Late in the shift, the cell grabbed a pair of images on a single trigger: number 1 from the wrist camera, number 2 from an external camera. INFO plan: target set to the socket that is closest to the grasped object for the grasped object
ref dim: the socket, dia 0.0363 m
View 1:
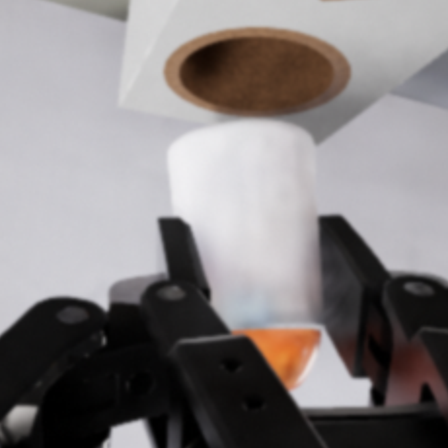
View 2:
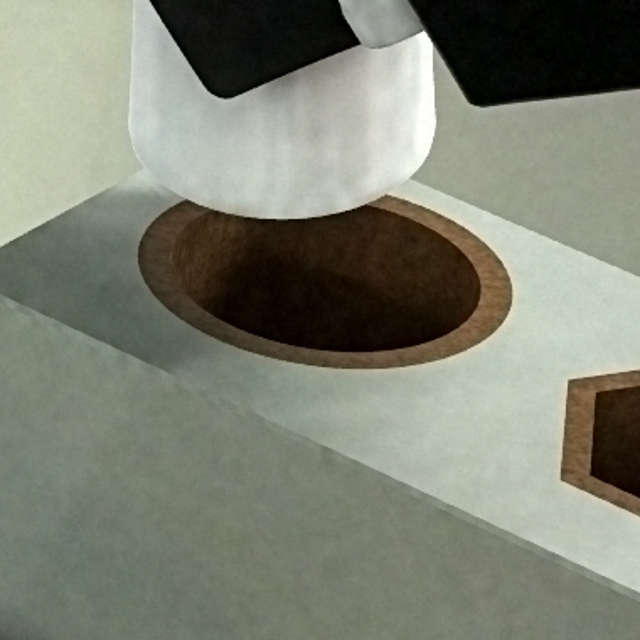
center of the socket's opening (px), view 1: (254, 77)
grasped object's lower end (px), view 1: (238, 142)
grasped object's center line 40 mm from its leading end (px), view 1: (251, 306)
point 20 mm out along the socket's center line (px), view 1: (250, 154)
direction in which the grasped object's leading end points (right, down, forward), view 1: [-0.03, -0.97, 0.25]
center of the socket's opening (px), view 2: (325, 271)
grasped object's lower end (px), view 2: (281, 142)
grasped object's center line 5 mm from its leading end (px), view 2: (281, 105)
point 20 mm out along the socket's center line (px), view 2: (346, 119)
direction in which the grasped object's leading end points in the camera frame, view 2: [0.01, 0.78, 0.62]
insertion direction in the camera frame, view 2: [-0.10, 0.84, 0.54]
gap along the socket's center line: 13.8 mm
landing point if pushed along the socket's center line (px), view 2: (268, 246)
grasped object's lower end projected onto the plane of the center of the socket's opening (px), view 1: (241, 91)
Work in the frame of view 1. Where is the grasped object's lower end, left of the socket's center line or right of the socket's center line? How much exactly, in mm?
left, 2.9 mm
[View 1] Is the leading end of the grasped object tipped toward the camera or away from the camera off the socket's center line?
toward
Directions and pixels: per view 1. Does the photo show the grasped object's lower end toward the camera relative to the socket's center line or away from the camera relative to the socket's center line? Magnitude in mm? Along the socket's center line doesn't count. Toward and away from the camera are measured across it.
away, 7.7 mm
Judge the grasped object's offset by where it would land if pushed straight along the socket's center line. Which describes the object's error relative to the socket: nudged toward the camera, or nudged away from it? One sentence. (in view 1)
It's nudged away from the camera.
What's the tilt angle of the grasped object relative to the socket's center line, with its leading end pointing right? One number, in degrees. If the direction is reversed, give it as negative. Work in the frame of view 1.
-7
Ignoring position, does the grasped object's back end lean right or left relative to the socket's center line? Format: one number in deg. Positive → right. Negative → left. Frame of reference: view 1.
7
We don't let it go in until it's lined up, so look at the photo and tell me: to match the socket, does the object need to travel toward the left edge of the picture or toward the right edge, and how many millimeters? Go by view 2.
Toward the right edge, 7.0 mm
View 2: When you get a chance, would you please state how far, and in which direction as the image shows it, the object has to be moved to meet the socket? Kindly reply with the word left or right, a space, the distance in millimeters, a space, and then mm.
right 7.0 mm
